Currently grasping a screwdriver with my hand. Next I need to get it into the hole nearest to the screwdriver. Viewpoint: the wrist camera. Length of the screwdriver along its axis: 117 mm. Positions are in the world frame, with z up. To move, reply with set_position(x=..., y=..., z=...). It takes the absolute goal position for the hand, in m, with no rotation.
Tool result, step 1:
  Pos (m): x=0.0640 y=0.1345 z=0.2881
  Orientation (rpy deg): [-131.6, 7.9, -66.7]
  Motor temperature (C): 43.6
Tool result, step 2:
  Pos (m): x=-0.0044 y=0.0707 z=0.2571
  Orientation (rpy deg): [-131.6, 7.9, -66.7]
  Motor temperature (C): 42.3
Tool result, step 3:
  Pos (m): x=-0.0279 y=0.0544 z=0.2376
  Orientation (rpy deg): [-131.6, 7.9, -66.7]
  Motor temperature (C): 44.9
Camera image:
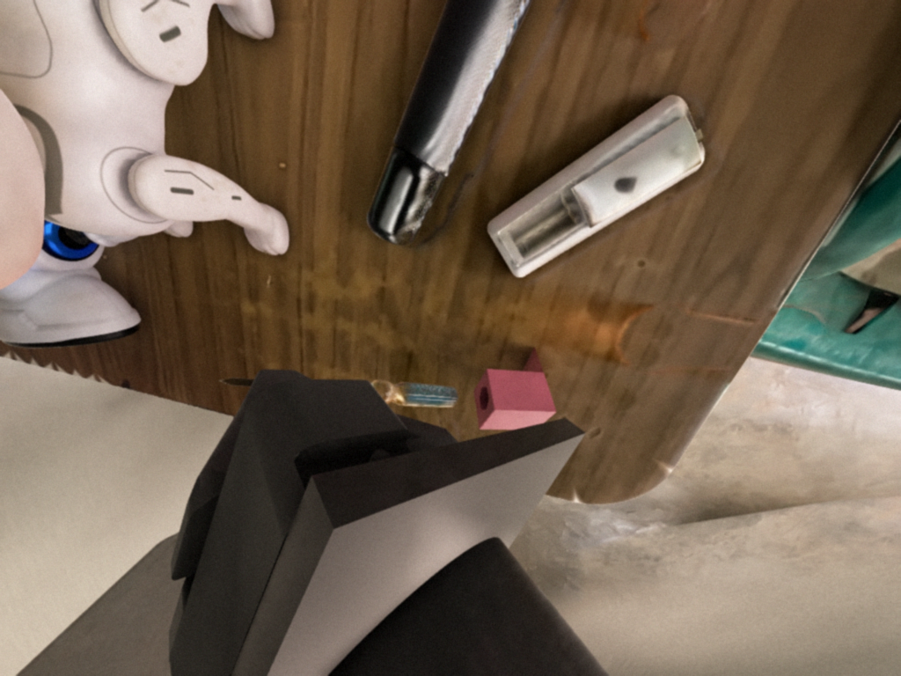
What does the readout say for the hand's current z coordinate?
0.2376 m

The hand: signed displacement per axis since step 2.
x=-0.0235 y=-0.0163 z=-0.0195

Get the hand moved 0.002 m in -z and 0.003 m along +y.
set_position(x=-0.0279, y=0.0574, z=0.2356)
